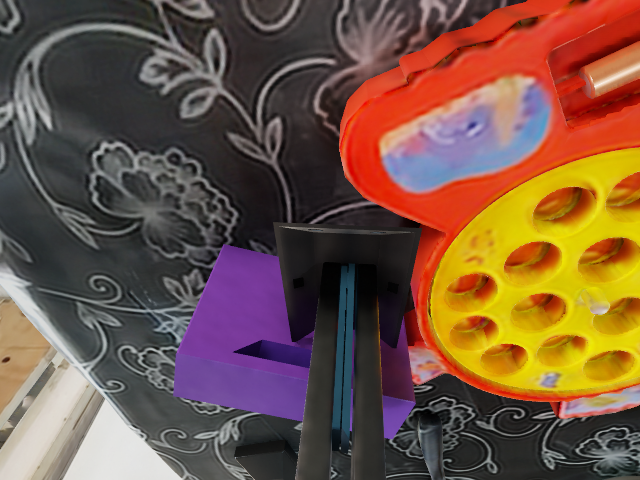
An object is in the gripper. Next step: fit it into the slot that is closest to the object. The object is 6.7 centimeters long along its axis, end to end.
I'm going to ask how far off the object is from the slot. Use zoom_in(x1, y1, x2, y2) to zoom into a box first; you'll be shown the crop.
zoom_in(130, 90, 500, 460)
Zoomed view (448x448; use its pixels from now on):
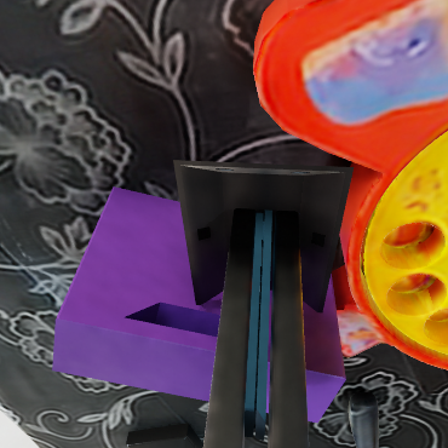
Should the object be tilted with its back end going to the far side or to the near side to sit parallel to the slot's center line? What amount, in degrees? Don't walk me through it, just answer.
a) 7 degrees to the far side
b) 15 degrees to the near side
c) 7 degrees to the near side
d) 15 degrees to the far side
d
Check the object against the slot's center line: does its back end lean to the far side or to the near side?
near side
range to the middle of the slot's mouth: 16.8 cm
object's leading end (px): [259, 297]
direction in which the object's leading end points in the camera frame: [0.03, 0.68, 0.73]
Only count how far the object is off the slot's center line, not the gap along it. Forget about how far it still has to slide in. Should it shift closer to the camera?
Yes
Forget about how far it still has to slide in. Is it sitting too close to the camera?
No
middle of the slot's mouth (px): [191, 319]
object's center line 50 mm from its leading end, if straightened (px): [308, 177]
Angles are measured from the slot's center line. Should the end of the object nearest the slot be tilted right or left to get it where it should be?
left
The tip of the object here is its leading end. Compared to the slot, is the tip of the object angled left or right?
Right.
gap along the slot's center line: 6.8 mm
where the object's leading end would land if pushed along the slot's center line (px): [253, 311]
